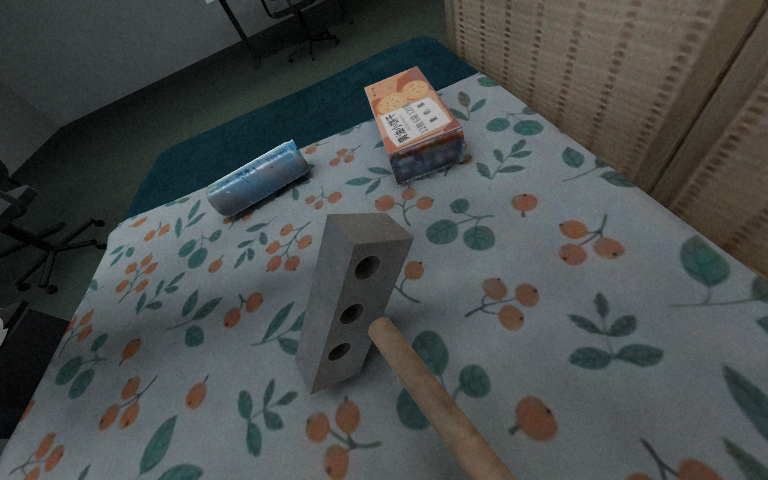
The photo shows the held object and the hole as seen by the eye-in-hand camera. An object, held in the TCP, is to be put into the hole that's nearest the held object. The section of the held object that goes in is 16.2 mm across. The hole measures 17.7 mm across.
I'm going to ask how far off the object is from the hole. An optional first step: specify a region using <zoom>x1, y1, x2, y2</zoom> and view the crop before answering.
<zoom>300, 250, 430, 380</zoom>
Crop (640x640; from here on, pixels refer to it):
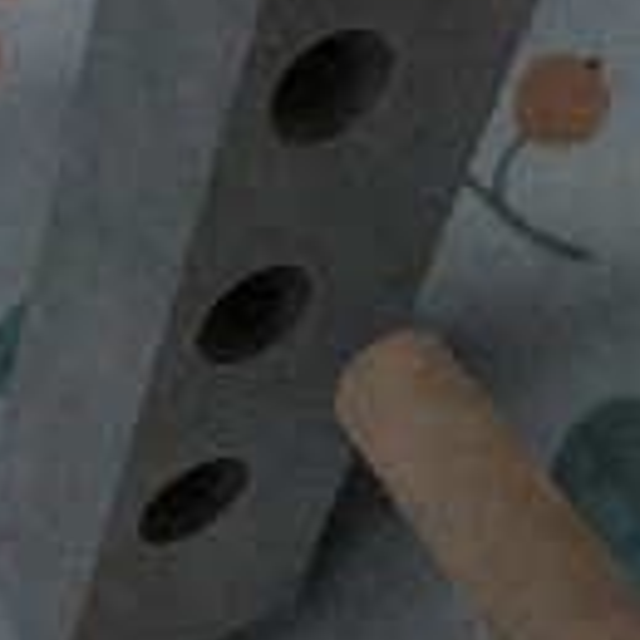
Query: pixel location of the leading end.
[374, 360]
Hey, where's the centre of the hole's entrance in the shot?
[256, 314]
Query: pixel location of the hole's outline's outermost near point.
[234, 285]
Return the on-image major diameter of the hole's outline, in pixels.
137 px
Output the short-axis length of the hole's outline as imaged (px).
70 px
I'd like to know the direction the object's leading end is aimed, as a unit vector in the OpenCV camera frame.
[-0.56, -0.53, 0.64]
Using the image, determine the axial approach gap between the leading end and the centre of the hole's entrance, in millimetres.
14.7 mm
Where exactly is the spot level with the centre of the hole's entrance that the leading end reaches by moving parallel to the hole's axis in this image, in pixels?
[316, 281]
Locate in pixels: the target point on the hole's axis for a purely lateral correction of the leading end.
[312, 396]
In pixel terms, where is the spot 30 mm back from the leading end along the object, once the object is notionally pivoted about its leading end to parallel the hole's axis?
[513, 548]
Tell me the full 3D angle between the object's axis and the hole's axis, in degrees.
1 degree
